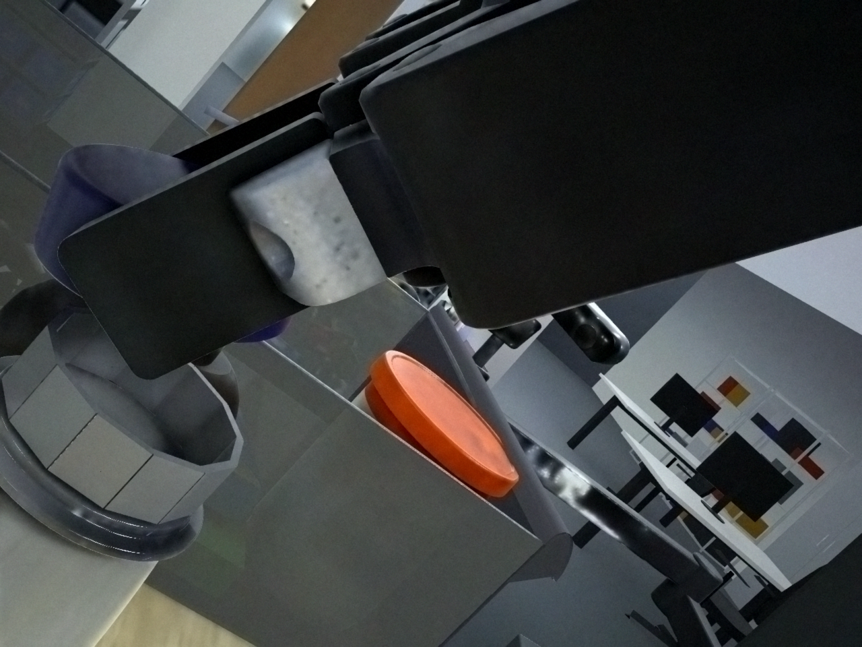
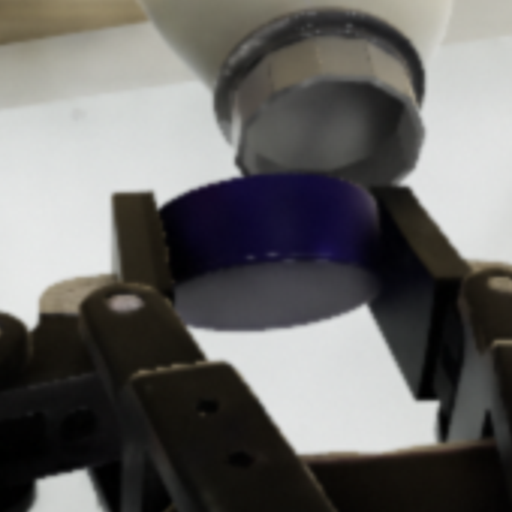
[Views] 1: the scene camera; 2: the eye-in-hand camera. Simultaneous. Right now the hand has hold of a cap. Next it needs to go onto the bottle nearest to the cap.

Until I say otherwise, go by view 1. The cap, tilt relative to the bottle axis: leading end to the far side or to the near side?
Far side
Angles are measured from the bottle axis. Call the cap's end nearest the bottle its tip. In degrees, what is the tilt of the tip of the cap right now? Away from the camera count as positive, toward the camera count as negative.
+5°
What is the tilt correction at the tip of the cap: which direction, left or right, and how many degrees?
Left, 19°
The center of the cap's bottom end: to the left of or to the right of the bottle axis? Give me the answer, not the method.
Left
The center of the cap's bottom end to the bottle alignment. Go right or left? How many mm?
8.8 mm right
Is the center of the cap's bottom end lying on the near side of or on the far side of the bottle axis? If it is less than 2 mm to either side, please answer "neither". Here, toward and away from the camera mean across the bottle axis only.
Far side
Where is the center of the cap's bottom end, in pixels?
[168, 278]
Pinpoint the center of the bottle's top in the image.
[152, 386]
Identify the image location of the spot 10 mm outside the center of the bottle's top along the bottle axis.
[195, 338]
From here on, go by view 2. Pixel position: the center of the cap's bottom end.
[262, 222]
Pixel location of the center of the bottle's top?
[331, 149]
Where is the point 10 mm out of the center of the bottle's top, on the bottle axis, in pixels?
[339, 189]
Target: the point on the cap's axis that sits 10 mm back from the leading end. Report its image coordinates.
[267, 276]
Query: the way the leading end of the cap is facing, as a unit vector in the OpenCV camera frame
[-0.03, -0.87, 0.48]
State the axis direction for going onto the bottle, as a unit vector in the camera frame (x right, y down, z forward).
[0.02, -0.66, 0.75]
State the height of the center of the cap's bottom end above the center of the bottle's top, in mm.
10.5
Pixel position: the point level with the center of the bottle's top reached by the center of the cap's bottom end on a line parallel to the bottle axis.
[257, 179]
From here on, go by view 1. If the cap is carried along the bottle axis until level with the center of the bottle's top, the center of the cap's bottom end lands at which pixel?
[127, 326]
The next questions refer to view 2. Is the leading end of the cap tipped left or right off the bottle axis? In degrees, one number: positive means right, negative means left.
2
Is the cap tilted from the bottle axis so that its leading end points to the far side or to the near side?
Near side
